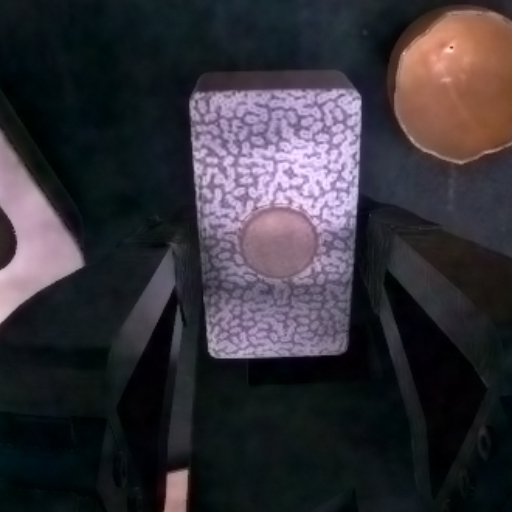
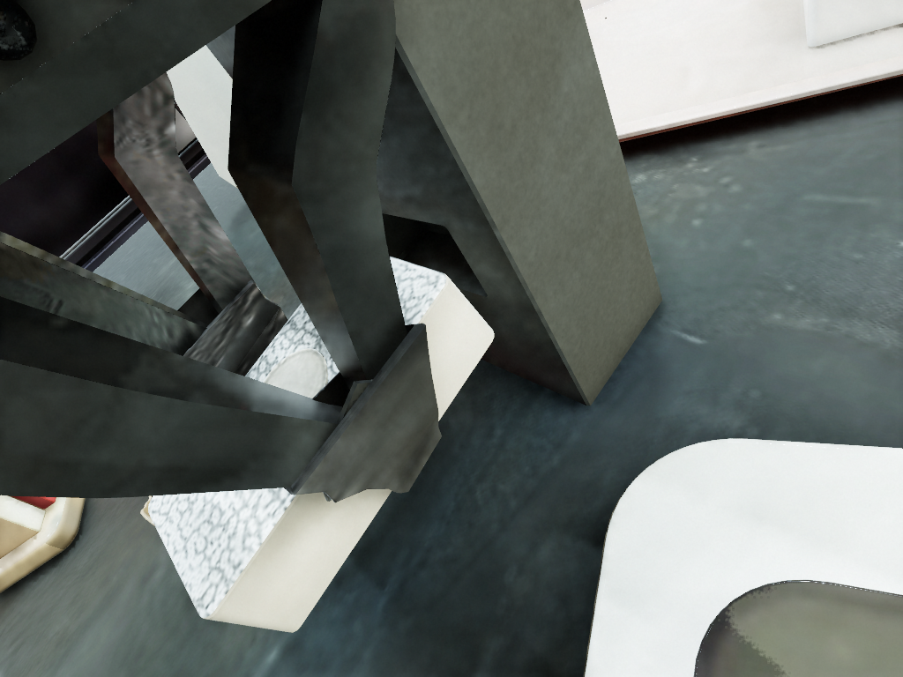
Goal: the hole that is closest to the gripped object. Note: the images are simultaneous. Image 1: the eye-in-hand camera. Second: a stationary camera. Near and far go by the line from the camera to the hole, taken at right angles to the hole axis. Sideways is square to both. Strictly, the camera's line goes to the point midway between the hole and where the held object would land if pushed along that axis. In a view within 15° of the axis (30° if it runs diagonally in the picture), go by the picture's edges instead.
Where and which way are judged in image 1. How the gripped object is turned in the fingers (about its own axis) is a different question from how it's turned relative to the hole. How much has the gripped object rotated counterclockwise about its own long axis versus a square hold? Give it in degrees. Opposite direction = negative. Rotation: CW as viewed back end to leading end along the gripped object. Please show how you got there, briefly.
Across its leading end, its midline runs from [212, 335] to [340, 331]
Square in the fingers, that would run from [212, 335] to [340, 331]
So it's rolled about 0°
Final answer: 0
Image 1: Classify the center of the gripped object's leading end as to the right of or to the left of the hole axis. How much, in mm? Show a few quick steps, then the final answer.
Leading end at [276, 334], hole at [312, 354]
Gap along the axis ≈ 8.3 mm
Pushed straight in, it lands at [276, 355]
Its miss has a component of 35.6 px left
Scale that way ≈ 3.5 px/mm
Offset = 35.6 / 3.5 = 10.2 mm
Final answer: left, 10.2 mm
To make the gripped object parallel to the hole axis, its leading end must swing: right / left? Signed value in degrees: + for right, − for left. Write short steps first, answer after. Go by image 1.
Leading end at [276, 334]
50 mm back along its center line: [276, 164]
If it were straight, that would be at [275, 173]
The difference has a component of 0.3 px left
At about 4.32 px/mm, that's 0.3 / 4.32 = 0.1 mm
Its back end leans asin(0.1 / 50) = 0° that way
Final answer: 0
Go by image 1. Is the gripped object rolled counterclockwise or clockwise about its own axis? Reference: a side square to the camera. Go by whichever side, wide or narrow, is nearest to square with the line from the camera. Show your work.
Across its leading end, its midline runs from [212, 335] to [340, 331]
Square to the camera, that would run from [212, 333] to [341, 333]
So it's rolled about 3° counterclockwise
Final answer: counterclockwise
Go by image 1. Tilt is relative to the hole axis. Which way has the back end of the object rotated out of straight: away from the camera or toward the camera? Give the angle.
Away from the camera, 6°
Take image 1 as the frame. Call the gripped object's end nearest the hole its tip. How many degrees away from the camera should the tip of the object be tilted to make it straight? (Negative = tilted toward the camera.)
6°
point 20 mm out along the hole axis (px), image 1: [315, 301]
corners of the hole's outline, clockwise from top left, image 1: [246, 330], [369, 324], [383, 378], [247, 385]
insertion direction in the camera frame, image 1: [0.03, 0.86, 0.51]
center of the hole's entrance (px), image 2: [414, 250]
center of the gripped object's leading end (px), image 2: [420, 285]
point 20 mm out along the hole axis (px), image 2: [360, 311]
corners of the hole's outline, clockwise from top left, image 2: [346, 206], [445, 226], [489, 298], [393, 267]
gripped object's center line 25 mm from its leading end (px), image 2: [352, 377]
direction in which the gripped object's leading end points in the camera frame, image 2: [0.56, -0.80, 0.20]
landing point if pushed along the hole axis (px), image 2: [443, 258]
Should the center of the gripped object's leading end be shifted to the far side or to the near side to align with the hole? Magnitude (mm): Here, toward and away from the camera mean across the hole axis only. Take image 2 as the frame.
far side, 8.1 mm
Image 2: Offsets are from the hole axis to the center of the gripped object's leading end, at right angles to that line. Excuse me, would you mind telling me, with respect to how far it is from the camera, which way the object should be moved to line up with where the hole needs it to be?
Farther from the camera
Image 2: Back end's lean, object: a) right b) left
a
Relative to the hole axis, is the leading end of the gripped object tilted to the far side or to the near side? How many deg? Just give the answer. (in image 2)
near side, 4°
